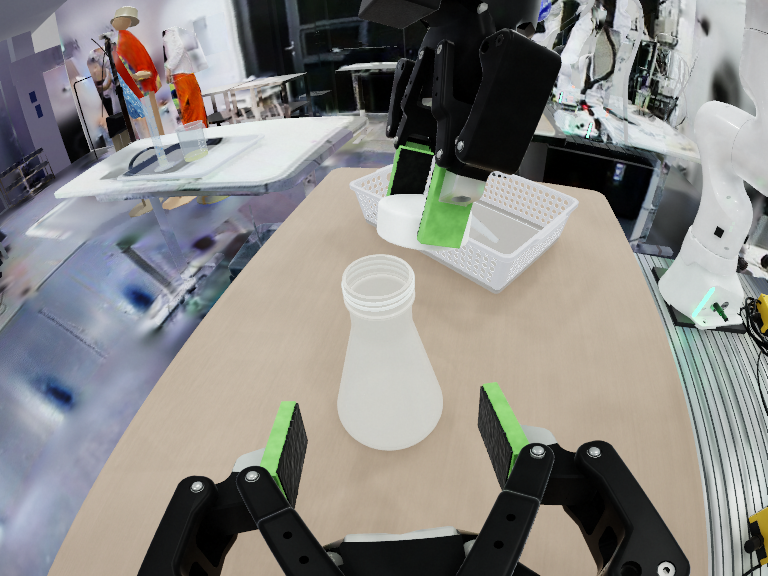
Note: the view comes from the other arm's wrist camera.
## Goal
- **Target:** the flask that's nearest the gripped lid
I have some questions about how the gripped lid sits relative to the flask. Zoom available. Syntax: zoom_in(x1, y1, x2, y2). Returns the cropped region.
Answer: zoom_in(320, 110, 580, 370)
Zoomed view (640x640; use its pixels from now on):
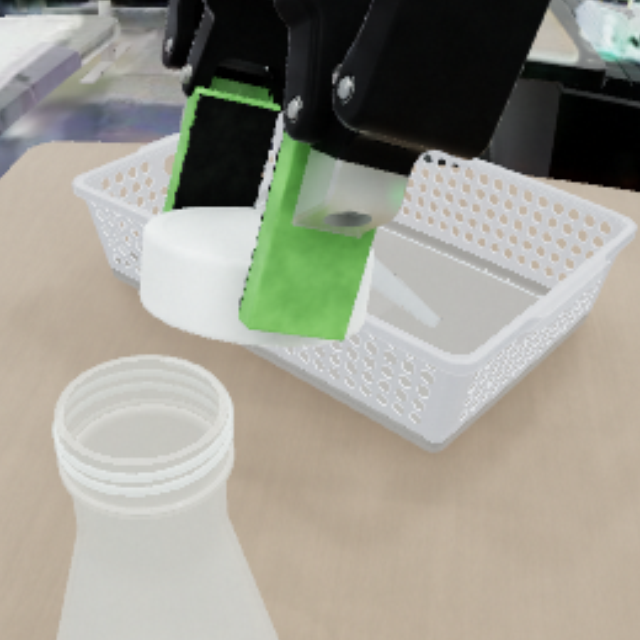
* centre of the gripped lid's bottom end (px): (252, 305)
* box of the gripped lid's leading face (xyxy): [140, 271, 363, 349]
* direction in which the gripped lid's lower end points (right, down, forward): [-0.06, 0.88, 0.47]
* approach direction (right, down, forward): [0.06, 0.75, 0.65]
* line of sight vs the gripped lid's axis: 71 deg
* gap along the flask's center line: 28.5 mm
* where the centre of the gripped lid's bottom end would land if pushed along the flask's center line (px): (252, 398)
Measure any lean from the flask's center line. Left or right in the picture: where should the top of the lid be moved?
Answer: Left
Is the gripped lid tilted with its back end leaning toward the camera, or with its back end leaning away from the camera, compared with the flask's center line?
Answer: away
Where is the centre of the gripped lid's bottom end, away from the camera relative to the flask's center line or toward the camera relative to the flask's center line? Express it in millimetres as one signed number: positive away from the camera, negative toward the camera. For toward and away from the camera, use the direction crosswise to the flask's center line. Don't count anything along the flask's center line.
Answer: 0.8
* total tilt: 15 deg
